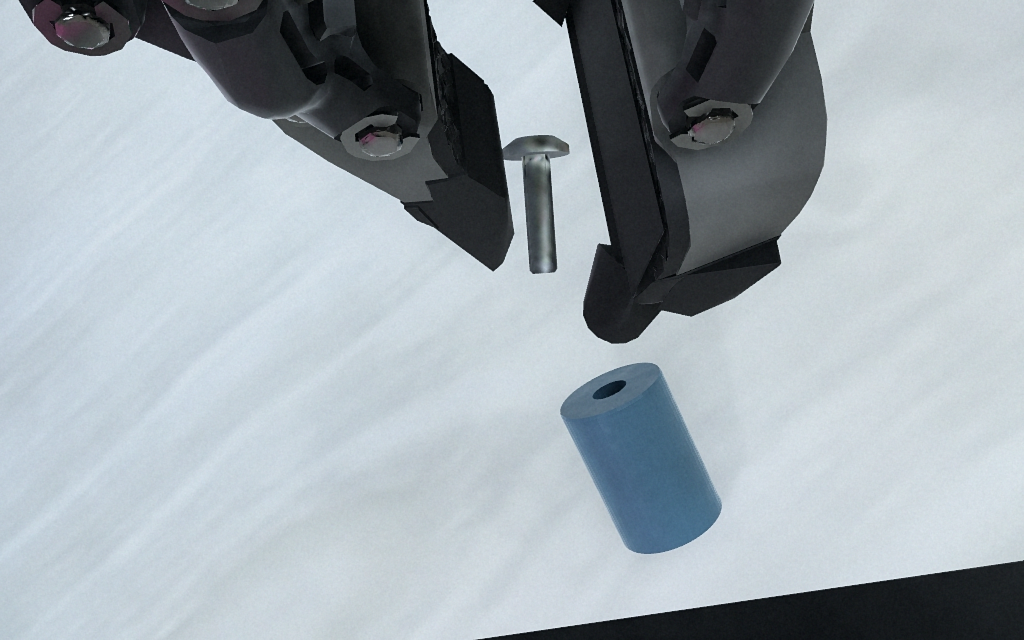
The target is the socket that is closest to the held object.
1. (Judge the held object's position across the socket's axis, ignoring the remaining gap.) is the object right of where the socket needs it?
no
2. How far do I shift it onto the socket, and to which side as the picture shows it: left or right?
1.6 mm to the right
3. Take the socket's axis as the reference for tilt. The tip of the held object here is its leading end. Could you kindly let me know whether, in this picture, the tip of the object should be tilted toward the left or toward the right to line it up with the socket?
The tip should be tilted toward the right.
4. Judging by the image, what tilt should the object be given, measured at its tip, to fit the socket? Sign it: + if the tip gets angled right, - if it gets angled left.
21°
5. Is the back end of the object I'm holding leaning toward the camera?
No.
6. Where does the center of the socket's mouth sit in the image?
(609, 389)
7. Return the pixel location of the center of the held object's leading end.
(543, 273)
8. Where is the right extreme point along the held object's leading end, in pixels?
(557, 272)
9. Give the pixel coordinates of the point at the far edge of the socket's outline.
(606, 384)
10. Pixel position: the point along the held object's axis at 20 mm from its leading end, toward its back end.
(535, 155)
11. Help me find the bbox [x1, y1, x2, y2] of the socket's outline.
[592, 380, 626, 399]
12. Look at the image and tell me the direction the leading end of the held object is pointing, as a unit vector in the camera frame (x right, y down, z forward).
[0.07, 1.00, 0.06]
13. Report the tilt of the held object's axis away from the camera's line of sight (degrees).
89°
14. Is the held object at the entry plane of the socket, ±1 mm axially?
no
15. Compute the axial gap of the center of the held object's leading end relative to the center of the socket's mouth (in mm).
23.8 mm
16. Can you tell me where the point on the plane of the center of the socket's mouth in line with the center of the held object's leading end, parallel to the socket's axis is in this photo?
(600, 392)
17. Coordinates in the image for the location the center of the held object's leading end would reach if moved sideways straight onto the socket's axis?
(552, 269)
